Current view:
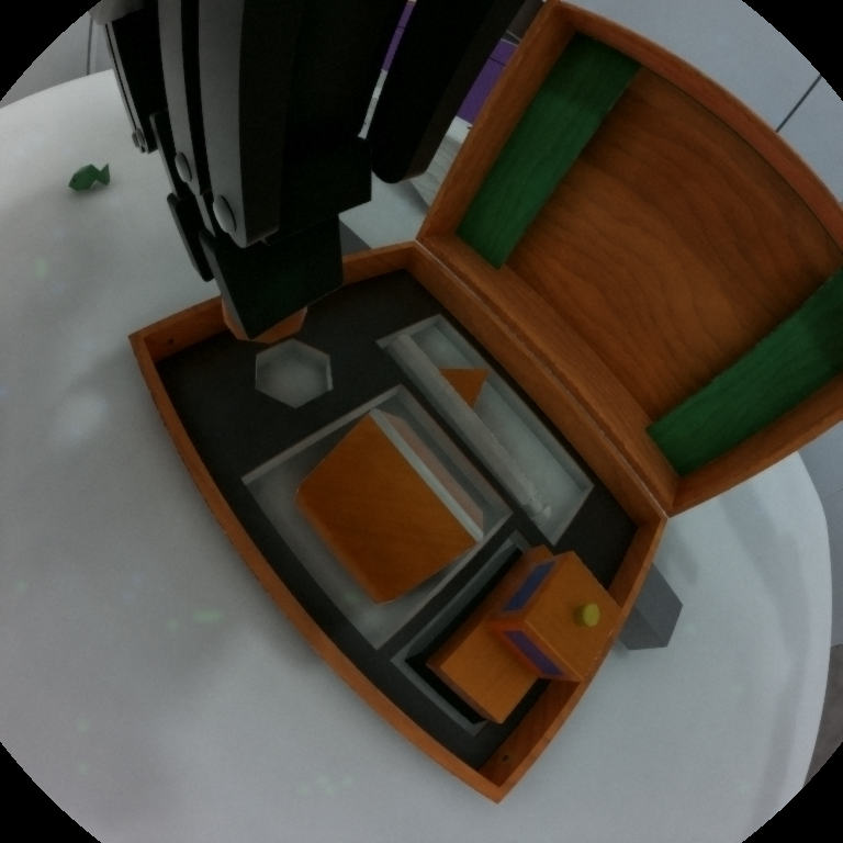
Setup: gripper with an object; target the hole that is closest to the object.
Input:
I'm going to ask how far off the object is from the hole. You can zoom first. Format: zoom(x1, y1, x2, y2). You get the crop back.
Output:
zoom(160, 260, 400, 500)
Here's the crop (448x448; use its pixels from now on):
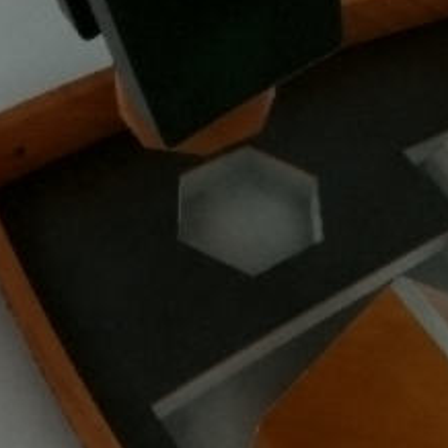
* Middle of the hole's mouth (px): [250, 205]
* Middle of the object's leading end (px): [197, 107]
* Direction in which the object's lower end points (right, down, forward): [-0.25, 0.59, 0.77]
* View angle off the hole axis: 37°
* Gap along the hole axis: 17.9 mm
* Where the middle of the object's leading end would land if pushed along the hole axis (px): [194, 210]

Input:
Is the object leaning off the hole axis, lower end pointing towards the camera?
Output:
Yes

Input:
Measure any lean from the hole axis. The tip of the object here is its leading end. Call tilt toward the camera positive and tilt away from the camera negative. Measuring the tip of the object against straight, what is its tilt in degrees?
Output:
+7°

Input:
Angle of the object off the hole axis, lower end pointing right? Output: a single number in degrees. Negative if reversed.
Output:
+5

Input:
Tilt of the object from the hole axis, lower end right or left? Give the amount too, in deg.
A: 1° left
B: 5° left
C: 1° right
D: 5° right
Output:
D

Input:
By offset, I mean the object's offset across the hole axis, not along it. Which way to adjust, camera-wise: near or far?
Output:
Far.

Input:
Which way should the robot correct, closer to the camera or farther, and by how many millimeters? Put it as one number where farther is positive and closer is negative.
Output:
+1.2 mm
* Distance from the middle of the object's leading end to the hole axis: 7.0 mm
